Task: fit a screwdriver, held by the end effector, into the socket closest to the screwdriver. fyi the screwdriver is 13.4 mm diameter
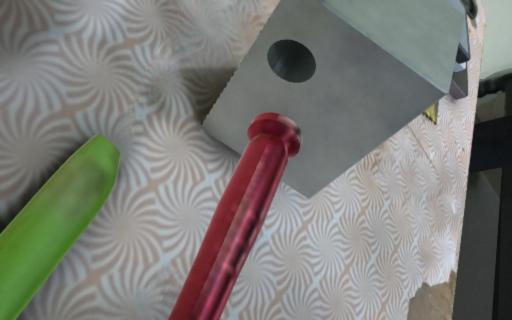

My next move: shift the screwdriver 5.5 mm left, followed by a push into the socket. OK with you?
No. Swing the screwdriver's rear end 2° left and 3° away from the camera, pivoting on its leading end. Then make that move, and slide it straight in.
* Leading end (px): [277, 131]
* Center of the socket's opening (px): [291, 61]
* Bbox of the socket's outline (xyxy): [267, 39, 316, 82]
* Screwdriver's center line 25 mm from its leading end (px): [243, 207]
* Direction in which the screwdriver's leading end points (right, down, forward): [0.32, -0.70, 0.64]
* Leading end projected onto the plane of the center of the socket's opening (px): [308, 70]
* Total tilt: 4°
